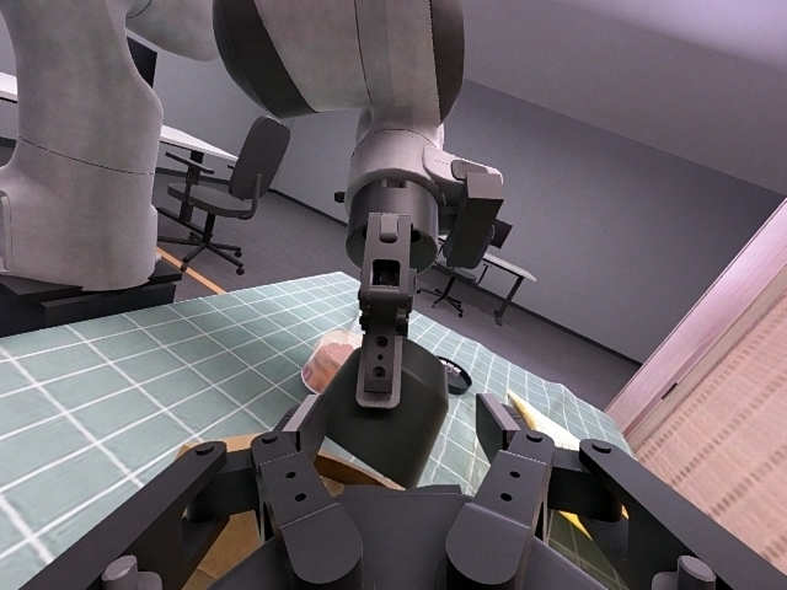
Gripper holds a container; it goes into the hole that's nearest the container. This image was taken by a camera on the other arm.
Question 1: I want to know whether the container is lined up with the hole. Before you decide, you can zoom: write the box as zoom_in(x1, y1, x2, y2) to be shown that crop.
zoom_in(180, 310, 460, 590)
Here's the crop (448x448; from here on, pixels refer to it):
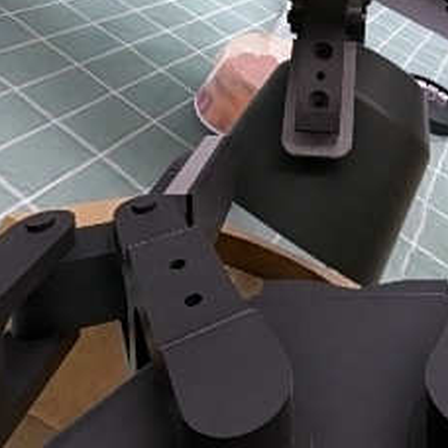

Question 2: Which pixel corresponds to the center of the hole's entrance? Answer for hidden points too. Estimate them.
(268, 273)

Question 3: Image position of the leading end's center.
(284, 228)

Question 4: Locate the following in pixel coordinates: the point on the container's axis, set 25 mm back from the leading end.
(320, 166)

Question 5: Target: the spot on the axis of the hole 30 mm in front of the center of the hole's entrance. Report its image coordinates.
(302, 188)

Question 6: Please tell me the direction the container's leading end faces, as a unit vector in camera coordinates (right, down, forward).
[-0.51, 0.76, -0.39]

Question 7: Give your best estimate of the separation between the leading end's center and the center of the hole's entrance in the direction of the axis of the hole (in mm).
15

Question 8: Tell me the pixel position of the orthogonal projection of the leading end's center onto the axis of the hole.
(285, 229)

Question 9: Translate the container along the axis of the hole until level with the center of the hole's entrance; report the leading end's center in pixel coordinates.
(266, 272)

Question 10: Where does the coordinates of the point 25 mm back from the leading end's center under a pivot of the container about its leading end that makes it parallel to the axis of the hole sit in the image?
(311, 161)

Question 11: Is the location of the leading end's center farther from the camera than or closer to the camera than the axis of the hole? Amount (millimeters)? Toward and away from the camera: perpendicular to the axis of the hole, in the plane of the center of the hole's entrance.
Unclear from this view: probably between 4 mm closer and 8 mm farther. A closer look or another angle would help.

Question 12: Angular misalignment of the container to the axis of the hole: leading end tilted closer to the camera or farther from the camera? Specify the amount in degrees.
5 degrees closer

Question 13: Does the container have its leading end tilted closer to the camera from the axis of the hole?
Yes

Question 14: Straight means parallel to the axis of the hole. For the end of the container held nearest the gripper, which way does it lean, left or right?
right

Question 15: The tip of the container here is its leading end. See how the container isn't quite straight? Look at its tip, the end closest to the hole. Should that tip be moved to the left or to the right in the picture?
Right

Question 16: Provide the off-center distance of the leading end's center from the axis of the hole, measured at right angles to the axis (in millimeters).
1
